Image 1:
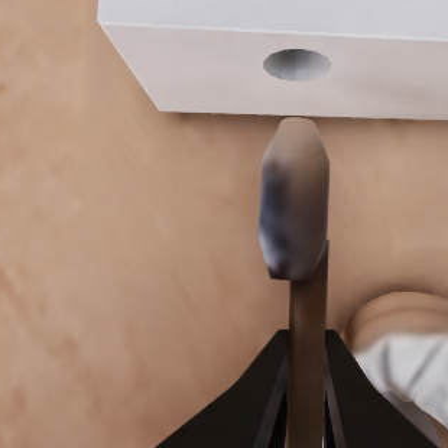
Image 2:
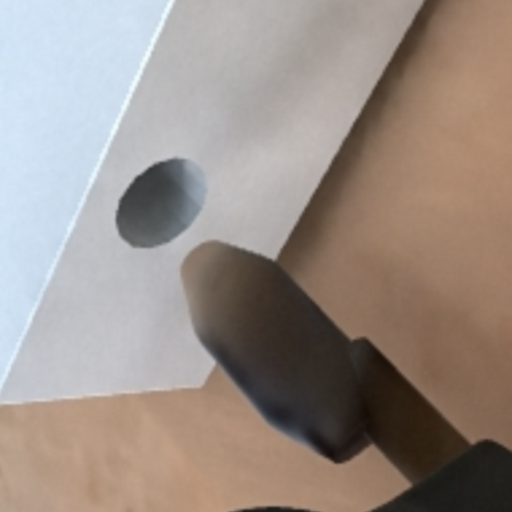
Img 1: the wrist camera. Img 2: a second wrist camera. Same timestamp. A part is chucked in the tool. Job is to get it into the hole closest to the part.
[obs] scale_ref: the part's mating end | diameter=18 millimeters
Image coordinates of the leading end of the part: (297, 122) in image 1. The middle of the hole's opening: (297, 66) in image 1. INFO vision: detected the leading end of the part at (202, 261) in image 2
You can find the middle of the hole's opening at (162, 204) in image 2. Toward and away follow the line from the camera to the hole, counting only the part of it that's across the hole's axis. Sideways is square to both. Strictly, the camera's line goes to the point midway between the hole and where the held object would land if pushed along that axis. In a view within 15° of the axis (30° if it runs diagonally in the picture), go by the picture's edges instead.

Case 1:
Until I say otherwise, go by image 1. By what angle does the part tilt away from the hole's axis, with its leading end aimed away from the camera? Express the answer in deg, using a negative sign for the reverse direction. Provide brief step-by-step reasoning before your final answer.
If it were straight, the part would be seen about 70° from end-on
It's seen about 72° from end-on
Its rear end leans 72 - 70 = 2° away from the camera, so its leading end points toward the camera
So: -2
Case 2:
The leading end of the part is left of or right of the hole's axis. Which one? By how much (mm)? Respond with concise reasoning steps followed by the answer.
Leading end at (297, 122), hole at (297, 66)
Gap along the axis ≈ 17.4 mm
Pushed straight in, it lands at (297, 59)
Its miss has a component of 0.3 px right
Scale that way ≈ 3.67 px/mm
Offset = 0.3 / 3.67 = 0.1 mm
So: right, 0.1 mm
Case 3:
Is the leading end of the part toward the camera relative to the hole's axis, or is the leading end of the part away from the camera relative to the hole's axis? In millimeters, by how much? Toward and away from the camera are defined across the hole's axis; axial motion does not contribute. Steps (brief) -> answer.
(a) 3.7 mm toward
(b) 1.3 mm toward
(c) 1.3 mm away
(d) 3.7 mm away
Image 1: leading end at (297, 122), hole at (297, 66)
Image 2: leading end at (202, 261), hole at (162, 204)
Let g be the gap along the axis, d the offset away from image 1's camera, and s the offset to the right in image 1
s ≈ 0.1 mm
In image 1 it looks 13.9 mm out along the axis: 0.9 g + 0.45 d = 13.9
In image 2 it looks -1.9 mm across the axis (right is positive): 0.53 d + 0.85 s = -1.9
Solving: g = 17.3 mm, d = -3.7 mm
So: a
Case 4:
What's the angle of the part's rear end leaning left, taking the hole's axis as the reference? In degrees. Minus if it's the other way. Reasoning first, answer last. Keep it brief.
Leading end at (297, 122)
50 mm back along its center line: (291, 314)
If it were straight, that would be at (297, 314)
The difference has a component of 6.3 px left
At about 3.93 px/mm, that's 6.3 / 3.93 = 1.6 mm
Its rear end leans asin(1.6 / 50) = 2° that way, so its leading end points right
So: 2
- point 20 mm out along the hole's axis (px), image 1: (297, 136)
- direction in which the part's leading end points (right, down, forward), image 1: [0.03, -1.00, 0.07]
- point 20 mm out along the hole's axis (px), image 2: (227, 271)
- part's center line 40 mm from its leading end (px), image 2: (358, 430)
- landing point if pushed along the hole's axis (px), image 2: (146, 203)
